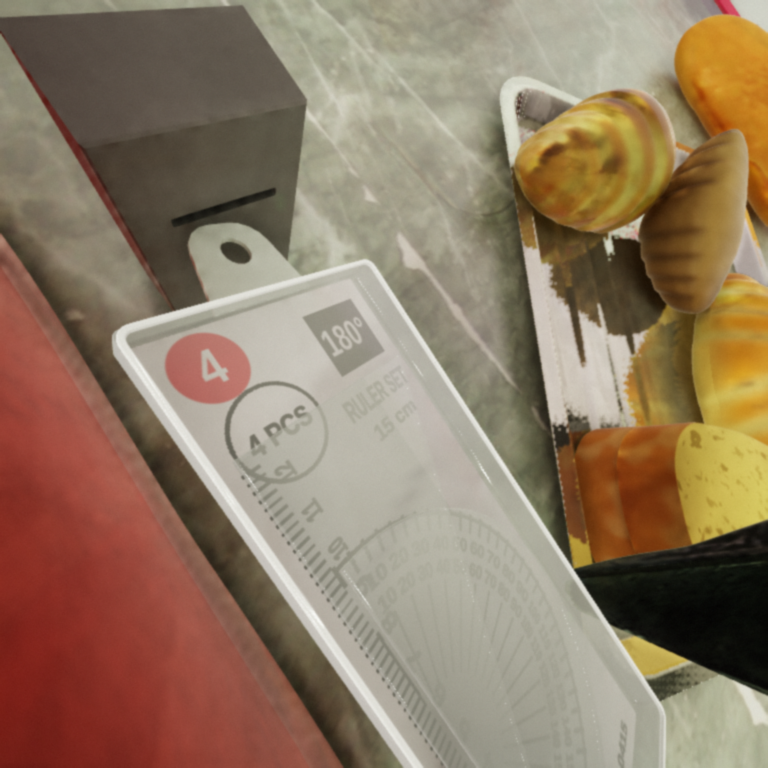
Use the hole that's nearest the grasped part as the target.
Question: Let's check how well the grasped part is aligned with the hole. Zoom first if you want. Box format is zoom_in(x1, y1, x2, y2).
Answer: zoom_in(0, 160, 400, 560)
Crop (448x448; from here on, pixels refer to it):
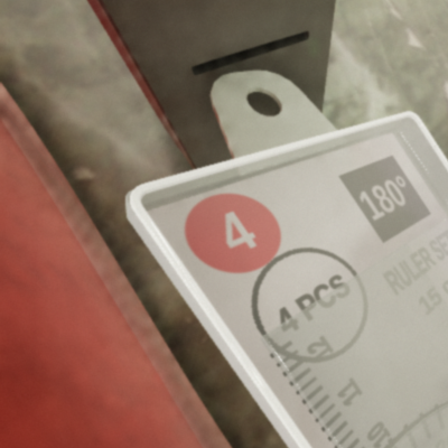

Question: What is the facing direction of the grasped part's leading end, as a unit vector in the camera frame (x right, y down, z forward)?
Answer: [-0.55, -0.84, -0.03]

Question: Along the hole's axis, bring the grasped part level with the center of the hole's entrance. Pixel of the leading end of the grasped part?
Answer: [234, 59]

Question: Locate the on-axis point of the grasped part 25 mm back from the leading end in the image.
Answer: [307, 168]

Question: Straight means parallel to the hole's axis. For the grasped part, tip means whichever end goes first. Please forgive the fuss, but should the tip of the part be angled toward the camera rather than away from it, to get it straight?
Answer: No

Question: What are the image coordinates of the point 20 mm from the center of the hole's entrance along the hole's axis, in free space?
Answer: [305, 125]

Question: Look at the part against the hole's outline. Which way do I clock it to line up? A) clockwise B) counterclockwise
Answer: B

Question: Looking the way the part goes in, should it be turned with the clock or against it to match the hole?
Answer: Against it

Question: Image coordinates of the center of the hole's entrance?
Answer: [254, 51]

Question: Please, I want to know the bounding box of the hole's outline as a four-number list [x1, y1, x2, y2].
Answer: [190, 30, 308, 75]

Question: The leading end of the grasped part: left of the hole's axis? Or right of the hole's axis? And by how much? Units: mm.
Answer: 4.6 mm left

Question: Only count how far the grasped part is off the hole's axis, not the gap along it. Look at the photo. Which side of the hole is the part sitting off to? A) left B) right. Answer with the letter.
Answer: A

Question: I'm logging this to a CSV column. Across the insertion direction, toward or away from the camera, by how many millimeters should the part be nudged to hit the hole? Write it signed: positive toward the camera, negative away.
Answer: -0.9
